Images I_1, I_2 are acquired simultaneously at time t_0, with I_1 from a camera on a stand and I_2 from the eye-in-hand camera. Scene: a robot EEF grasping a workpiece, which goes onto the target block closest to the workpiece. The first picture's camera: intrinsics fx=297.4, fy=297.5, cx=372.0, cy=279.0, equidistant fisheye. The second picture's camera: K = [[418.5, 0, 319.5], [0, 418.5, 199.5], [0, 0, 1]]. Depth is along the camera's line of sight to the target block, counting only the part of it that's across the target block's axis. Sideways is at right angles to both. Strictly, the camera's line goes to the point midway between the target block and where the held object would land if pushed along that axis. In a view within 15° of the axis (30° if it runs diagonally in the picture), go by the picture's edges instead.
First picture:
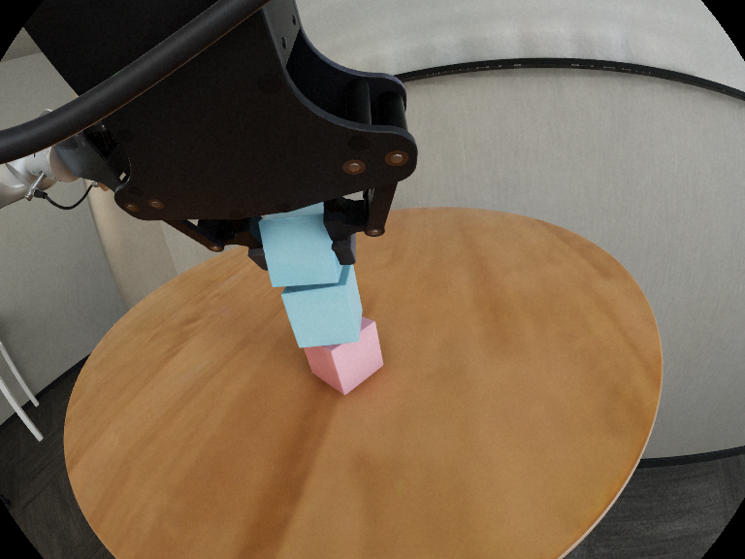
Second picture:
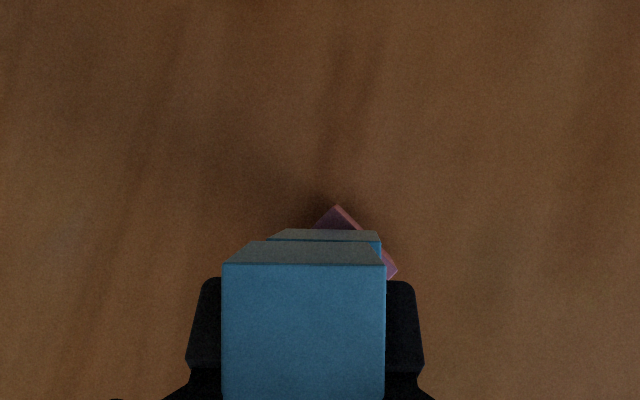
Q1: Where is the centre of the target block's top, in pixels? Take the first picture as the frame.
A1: [318, 275]
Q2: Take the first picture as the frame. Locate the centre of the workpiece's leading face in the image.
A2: [311, 271]
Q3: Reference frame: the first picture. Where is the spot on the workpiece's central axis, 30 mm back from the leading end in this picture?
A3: [300, 209]
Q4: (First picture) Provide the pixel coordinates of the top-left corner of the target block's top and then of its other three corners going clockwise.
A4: [296, 268], [352, 259], [346, 284], [279, 294]
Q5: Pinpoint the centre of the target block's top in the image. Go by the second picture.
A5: [321, 297]
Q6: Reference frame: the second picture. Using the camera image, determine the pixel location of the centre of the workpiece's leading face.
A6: [309, 300]
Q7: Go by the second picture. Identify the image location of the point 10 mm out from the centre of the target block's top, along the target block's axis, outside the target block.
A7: [318, 308]
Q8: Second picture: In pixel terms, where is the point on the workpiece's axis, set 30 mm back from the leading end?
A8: [302, 345]
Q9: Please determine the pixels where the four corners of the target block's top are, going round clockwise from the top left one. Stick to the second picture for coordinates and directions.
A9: [264, 237], [381, 240], [380, 358], [263, 352]
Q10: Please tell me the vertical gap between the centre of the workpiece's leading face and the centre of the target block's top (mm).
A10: 2.6 mm
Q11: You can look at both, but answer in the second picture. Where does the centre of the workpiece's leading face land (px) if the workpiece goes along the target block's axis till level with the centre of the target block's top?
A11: [310, 297]
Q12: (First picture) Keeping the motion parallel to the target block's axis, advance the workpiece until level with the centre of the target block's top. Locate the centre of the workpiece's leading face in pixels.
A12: [312, 276]
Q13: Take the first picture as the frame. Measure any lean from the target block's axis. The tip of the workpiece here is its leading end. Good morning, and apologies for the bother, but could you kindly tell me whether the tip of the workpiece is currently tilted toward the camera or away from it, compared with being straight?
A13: Away
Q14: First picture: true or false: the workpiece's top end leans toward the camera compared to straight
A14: true
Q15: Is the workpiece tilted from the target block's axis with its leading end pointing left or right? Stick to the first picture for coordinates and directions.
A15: Left
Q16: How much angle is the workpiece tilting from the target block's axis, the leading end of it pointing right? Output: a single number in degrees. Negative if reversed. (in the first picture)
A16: -4
